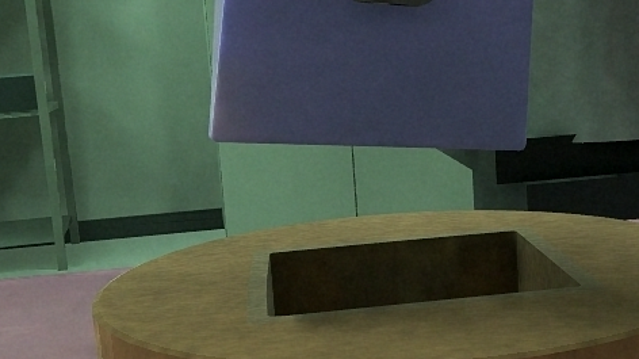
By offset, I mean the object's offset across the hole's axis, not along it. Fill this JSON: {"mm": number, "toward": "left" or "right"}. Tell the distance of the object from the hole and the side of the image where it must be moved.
{"mm": 12.2, "toward": "right"}
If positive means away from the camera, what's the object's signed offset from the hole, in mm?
-3.1 mm
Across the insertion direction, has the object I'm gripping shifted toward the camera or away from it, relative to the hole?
It has shifted toward the camera.
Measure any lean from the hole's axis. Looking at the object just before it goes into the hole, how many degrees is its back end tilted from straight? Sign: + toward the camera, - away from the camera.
-6°
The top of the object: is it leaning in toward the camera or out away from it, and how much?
Out away from the camera, 6 degrees
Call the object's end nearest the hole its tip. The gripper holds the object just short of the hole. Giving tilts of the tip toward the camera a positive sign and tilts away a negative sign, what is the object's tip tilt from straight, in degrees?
+6°
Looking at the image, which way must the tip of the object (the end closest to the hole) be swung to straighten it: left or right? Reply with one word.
right
